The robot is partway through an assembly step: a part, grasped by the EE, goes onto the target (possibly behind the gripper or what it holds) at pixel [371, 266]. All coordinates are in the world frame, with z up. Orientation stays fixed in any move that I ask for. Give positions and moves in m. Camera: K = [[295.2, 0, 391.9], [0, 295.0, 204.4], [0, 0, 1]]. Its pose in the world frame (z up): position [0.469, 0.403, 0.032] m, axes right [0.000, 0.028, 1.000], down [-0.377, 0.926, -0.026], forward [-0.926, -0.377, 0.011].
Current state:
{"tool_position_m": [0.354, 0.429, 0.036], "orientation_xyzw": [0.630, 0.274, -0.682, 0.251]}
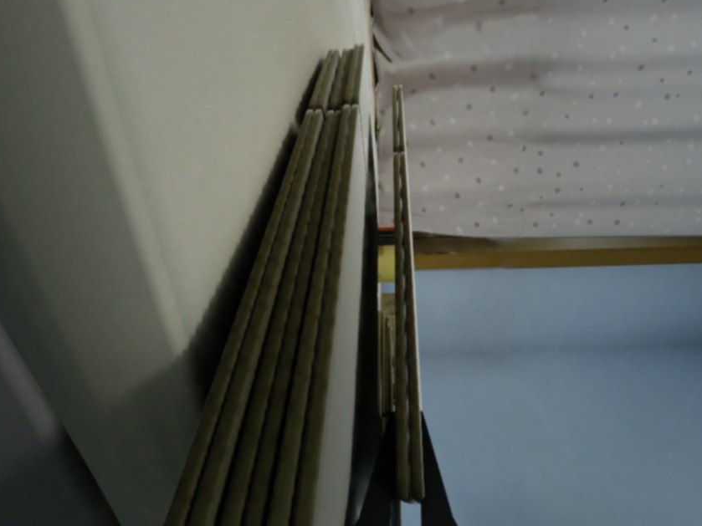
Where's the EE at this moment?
[0.354, 0.429, 0.036]
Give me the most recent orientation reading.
[0.630, 0.274, -0.682, 0.251]
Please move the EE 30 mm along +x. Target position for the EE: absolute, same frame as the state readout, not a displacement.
[0.384, 0.429, 0.036]
